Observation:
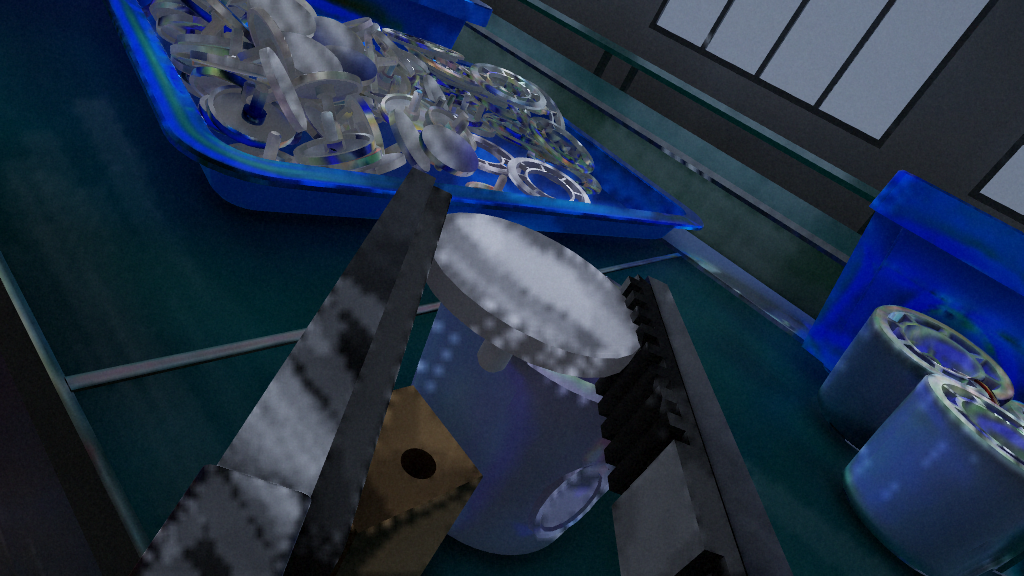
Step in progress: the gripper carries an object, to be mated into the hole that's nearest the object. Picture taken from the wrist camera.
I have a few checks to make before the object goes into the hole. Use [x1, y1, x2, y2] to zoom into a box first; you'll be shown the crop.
[230, 176, 630, 576]
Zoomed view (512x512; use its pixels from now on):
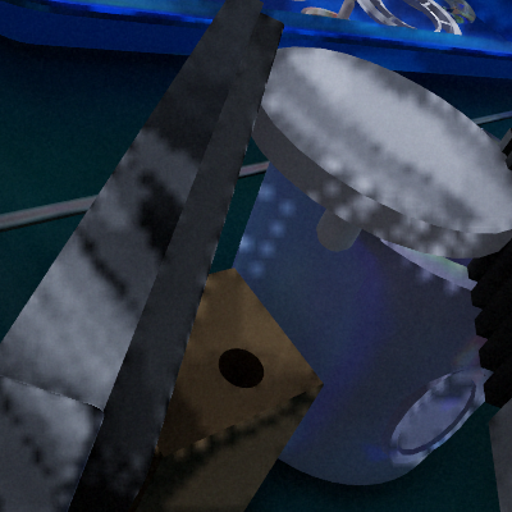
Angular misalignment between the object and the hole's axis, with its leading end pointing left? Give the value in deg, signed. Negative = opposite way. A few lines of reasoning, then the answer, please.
Leading end at (330, 241)
10 mm back along its center line: (369, 174)
If it were straight, that would be at (368, 175)
The difference has a component of 0.6 px right
At about 9.17 px/mm, that's 0.6 / 9.17 = 0.1 mm
Its top leans asin(0.1 / 10) = 1° that way, so its leading end points left
=> 1
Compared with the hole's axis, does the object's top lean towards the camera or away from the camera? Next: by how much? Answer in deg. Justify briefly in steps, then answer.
If it were straight, the object would be seen about 56° from end-on
It's seen about 57° from end-on
Its top leans 57 - 56 = 1° away from the camera, so its leading end points towards the camera
=> away, 1°
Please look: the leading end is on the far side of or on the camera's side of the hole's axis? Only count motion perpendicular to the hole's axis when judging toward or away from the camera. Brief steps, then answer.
Leading end at (330, 241), hole at (241, 367)
Gap along the axis ≈ 27.2 mm
Pushed straight in, it lands at (246, 391)
Its miss has a component of 17.9 px towards the camera
Scale that way ≈ 5.78 px/mm
Offset = 17.9 / 5.78 = 3.1 mm
=> camera's side
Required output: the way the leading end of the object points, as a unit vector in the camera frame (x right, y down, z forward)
[-0.44, 0.80, 0.42]
